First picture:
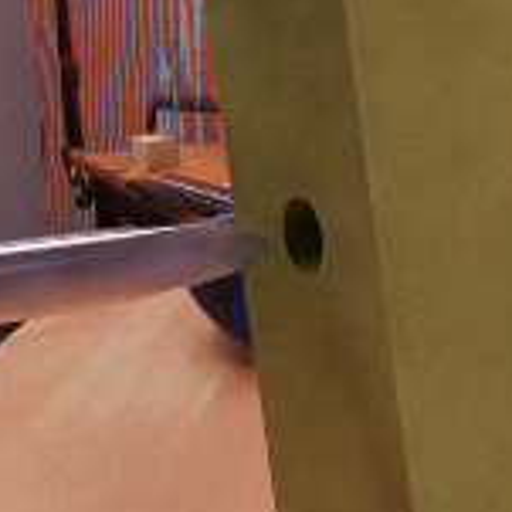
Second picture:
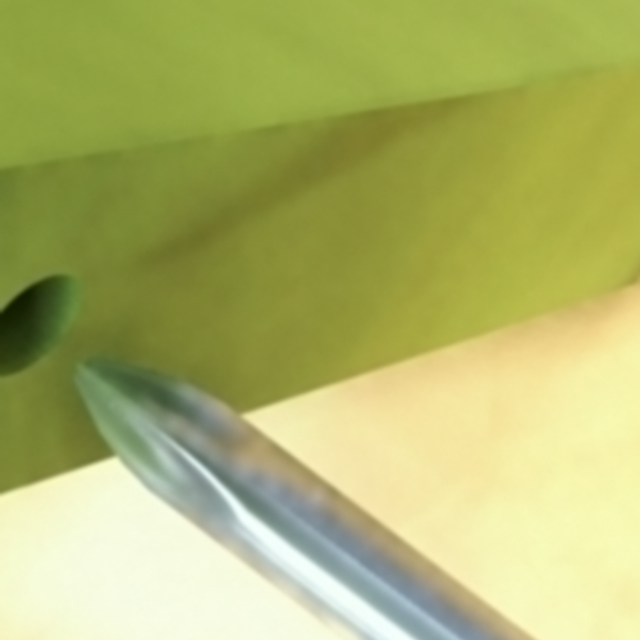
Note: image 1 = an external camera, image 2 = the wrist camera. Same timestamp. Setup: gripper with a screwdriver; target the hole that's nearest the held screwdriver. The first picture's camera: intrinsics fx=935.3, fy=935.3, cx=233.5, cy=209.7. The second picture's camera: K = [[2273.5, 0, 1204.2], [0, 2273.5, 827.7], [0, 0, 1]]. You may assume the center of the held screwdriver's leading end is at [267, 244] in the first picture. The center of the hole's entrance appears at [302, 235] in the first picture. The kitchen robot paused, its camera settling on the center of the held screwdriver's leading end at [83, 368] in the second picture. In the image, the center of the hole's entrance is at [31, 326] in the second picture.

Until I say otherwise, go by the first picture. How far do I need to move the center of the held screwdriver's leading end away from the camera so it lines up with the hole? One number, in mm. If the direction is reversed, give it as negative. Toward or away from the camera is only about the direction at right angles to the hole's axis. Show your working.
The first picture: leading end at [267, 244], hole at [302, 235]
The second picture: leading end at [83, 368], hole at [31, 326]
Let g be the gap along the axis, d the offset away from the first picture's camera, and s the offset downward in the first picture
s ≈ 0.2 mm
In the first picture it looks 3.1 mm out along the axis: 0.88 g + 0.48 d = 3.1
In the second picture it looks 0.0 mm across the axis (down is positive): 0.77 d - 0.64 s = 0.0
Solving: g = 3.4 mm, d = 0.2 mm
Answer: -0.2
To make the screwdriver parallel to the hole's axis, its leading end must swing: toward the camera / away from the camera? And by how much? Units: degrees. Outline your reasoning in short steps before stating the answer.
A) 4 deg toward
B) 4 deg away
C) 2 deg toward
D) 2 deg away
Leading end at [267, 244]
20 mm back along its center line: [43, 277]
If it were straight, that would be at [39, 283]
The difference has a component of 3.9 px toward the camera
At about 2.94 px/mm, that's 3.9 / 2.94 = 1.3 mm
Its tail end leans asin(1.3 / 20) = 4° that way, so its leading end points away from the camera
Answer: A
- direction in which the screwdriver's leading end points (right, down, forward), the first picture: [0.87, -0.11, 0.48]
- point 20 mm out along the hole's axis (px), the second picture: [325, 566]
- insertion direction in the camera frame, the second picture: [-0.77, -0.64, -0.04]
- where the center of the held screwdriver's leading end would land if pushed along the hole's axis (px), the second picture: [33, 327]
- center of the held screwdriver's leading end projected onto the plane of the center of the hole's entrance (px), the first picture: [301, 238]
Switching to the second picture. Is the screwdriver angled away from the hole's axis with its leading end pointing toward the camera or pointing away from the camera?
away
